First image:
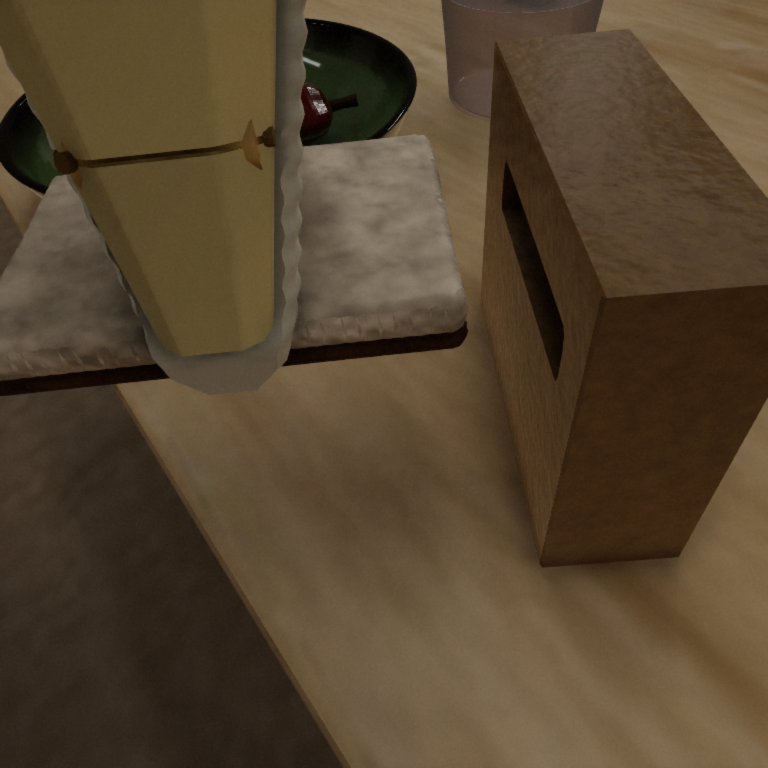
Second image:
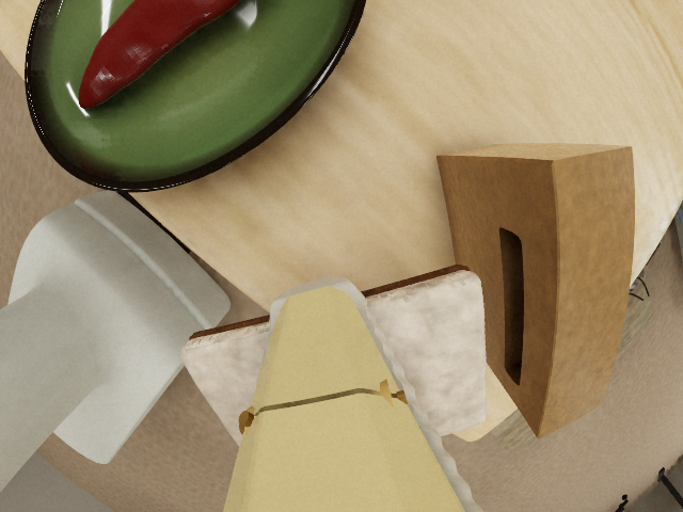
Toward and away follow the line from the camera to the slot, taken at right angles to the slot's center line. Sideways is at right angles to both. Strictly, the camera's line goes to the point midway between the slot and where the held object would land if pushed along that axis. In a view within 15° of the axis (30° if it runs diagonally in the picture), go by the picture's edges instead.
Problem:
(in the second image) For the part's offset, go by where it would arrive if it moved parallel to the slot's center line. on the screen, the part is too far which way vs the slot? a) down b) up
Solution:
a
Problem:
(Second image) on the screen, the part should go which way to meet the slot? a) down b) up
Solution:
b
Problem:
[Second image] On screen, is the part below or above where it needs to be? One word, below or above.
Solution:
below
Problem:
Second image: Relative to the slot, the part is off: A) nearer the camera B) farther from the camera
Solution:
A
